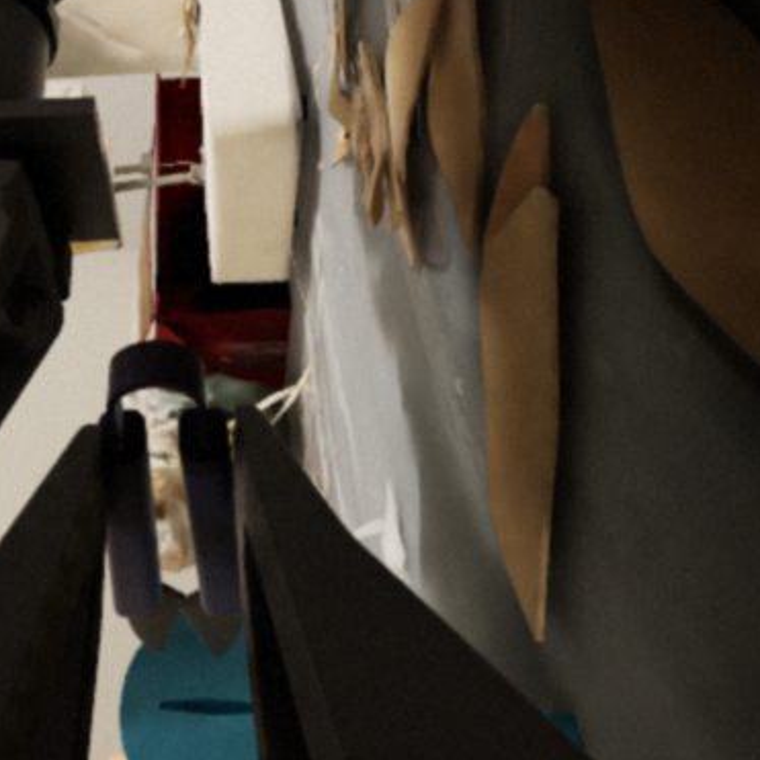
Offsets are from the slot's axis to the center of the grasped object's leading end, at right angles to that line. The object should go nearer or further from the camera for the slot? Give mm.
Nearer, 4.8 mm.
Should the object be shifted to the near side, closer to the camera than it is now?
Yes
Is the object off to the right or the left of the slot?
It's off to the left.
